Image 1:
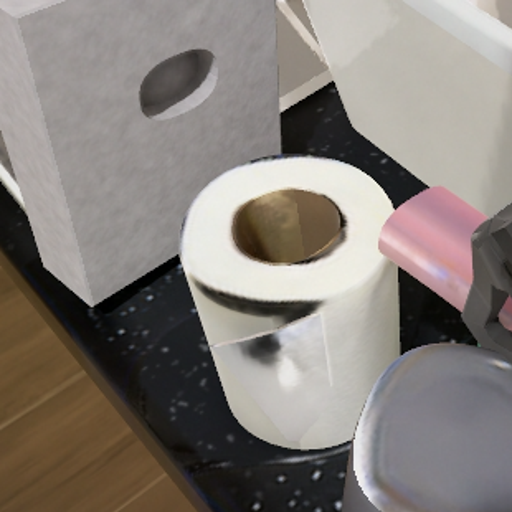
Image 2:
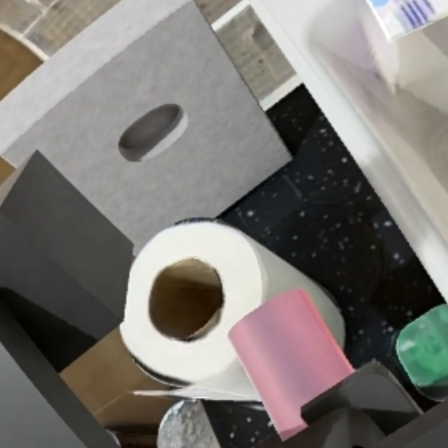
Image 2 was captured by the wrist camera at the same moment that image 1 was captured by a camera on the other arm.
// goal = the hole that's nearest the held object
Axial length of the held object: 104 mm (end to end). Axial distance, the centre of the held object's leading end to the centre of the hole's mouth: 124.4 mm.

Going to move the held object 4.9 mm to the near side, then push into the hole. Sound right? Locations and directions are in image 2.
No. That move goes the wrong way. Swing the held object's back end 4° right, pivoting on its leading end. Shift the held object 4.9 mm to the far side. Then slide it straight in.
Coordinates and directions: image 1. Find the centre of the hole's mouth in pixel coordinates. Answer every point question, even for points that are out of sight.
(180, 84)
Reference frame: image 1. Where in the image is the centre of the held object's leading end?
(413, 220)
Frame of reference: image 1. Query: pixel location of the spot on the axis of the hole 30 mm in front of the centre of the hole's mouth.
(229, 116)
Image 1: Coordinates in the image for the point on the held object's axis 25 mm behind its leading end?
(467, 258)
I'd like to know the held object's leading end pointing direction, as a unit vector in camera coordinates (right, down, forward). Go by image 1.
[-0.72, -0.53, 0.45]
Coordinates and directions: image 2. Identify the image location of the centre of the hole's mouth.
(153, 133)
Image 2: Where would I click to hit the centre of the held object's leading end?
(267, 316)
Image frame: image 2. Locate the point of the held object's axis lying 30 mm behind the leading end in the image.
(305, 383)
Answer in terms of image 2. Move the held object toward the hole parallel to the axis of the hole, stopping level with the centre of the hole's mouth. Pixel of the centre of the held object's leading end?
(150, 127)
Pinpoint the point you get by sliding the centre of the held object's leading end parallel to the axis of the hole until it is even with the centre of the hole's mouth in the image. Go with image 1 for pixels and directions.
(180, 73)
